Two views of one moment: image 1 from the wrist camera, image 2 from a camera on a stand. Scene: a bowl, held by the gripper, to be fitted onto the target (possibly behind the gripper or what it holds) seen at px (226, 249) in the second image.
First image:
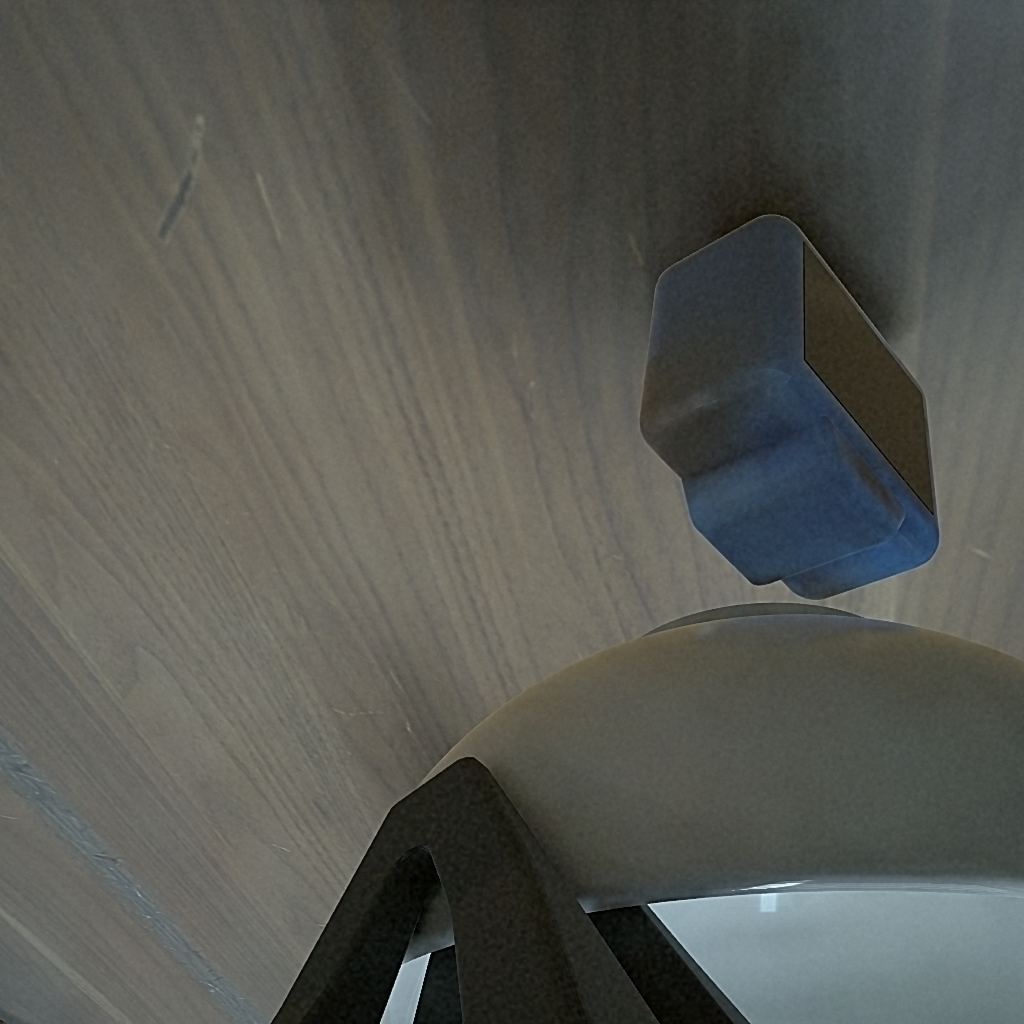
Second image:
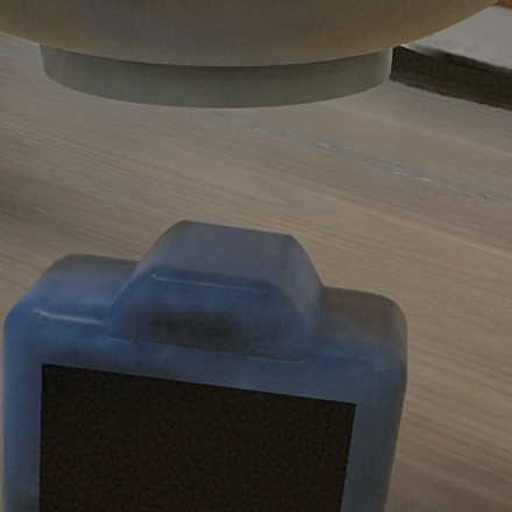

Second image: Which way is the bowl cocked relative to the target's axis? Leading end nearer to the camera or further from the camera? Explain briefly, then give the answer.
If it were straight, the bowl would be seen about 80° from end-on
It's seen about 77° from end-on
Its back end leans 80 - 77 = 3° nearer to the camera, so its leading end points further from the camera
So: further

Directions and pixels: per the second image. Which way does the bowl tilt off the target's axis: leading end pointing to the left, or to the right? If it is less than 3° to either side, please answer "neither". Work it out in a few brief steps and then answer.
Leading end at (222,64)
10 mm back along its center line: (219,1)
If it were straight, that would be at (227,1)
The difference has a component of 7.9 px to the left
At about 6.45 px/mm, that's 7.9 / 6.45 = 1.2 mm
Its back end leans asin(1.2 / 10) = 7° that way, so its leading end points to the right
So: right

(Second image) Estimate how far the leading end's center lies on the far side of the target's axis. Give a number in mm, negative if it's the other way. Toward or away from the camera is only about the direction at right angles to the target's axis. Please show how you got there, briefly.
The second image: leading end at (222,64), target at (226,249)
The first image: leading end at (757,688), target at (792,537)
Let g be the gap along the axis, d the offset away from the second image's camera, and s the offset to the right in the second image
s ≈ -3.4 mm
In the second image it looks 30.0 mm out along the axis: 0.94 g + 0.33 d = 30.0
In the first image it looks -5.9 mm across the axis (right is positive): -0.78 d - 0.62 s = -5.9
Solving: g = 28.3 mm, d = 10.3 mm
So: 10.3
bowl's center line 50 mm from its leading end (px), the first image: (786,970)
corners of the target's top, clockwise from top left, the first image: (693,530), (833,474), (893,544), (755,593)
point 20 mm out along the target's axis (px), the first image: (791,622)
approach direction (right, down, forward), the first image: [0.16, -0.74, 0.65]
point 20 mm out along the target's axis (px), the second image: (238,130)
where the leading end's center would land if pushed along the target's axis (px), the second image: (208,227)
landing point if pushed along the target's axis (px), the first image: (760,567)

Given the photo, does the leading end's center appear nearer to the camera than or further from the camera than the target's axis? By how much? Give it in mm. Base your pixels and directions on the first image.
further, 9.2 mm

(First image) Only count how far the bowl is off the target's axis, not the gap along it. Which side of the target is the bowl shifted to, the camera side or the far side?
The far side, 9.2 mm.

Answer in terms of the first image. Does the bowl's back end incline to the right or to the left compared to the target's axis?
right
